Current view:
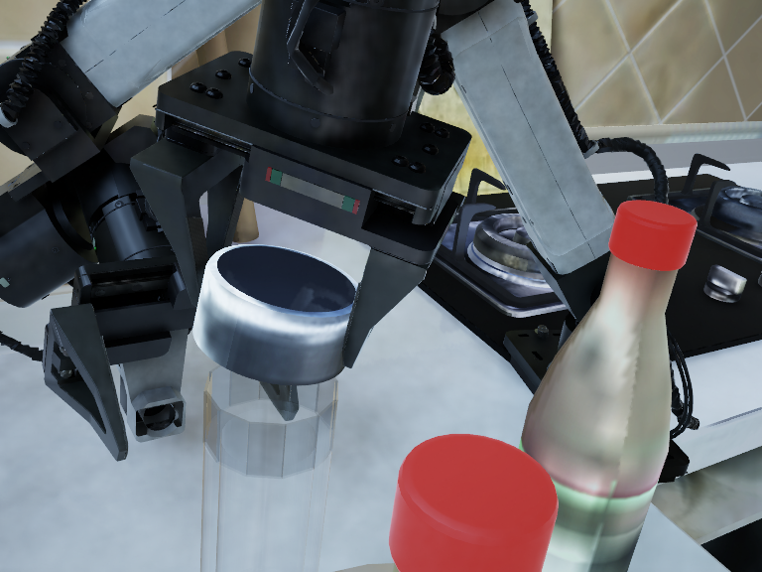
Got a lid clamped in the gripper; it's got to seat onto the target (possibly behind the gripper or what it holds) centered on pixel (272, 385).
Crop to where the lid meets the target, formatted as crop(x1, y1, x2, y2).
crop(160, 250, 440, 530)
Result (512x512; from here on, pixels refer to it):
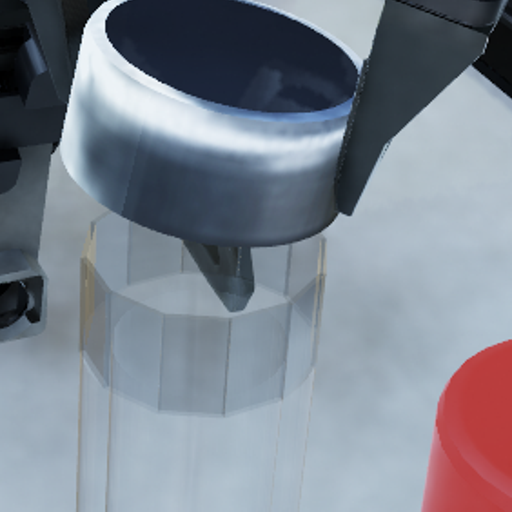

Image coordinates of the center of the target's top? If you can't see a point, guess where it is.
[206, 247]

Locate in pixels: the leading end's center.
[204, 167]

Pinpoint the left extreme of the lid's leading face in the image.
[61, 138]

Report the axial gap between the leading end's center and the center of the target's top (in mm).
24.9 mm

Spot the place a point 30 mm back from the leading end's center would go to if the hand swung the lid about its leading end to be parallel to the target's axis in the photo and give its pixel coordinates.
[211, 51]

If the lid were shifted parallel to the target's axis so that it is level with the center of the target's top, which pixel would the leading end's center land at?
[199, 256]

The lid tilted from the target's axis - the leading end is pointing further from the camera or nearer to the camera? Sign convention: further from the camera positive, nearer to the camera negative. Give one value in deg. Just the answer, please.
-1

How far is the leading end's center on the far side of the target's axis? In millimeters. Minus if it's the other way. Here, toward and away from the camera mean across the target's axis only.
-4.0

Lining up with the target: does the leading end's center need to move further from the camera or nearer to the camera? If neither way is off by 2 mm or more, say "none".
Further

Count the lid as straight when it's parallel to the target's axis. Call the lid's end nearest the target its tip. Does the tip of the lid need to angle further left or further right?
Further right

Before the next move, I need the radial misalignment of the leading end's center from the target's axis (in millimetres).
4.3 mm
